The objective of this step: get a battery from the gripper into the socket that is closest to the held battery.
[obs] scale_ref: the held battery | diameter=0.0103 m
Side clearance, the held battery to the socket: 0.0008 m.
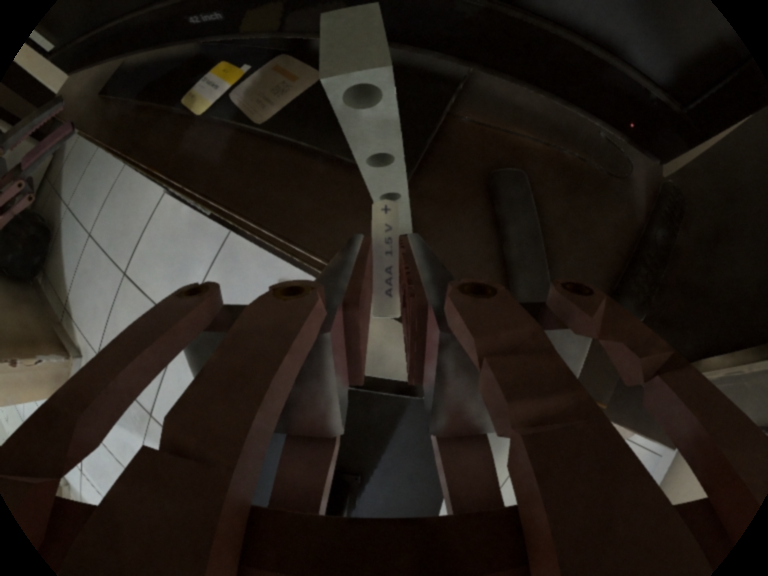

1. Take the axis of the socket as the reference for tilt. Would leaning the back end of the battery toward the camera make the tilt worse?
Yes
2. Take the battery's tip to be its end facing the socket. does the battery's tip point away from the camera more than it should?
yes
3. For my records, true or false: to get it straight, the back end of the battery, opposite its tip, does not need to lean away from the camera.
False
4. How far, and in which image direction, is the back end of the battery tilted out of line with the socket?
6° to the left
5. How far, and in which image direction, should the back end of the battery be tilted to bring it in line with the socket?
6° to the right
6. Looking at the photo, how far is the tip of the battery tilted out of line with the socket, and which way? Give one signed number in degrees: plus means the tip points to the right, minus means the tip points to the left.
6°
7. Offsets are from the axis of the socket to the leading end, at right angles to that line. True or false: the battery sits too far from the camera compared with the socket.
False
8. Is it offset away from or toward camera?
Toward
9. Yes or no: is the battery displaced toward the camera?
Yes
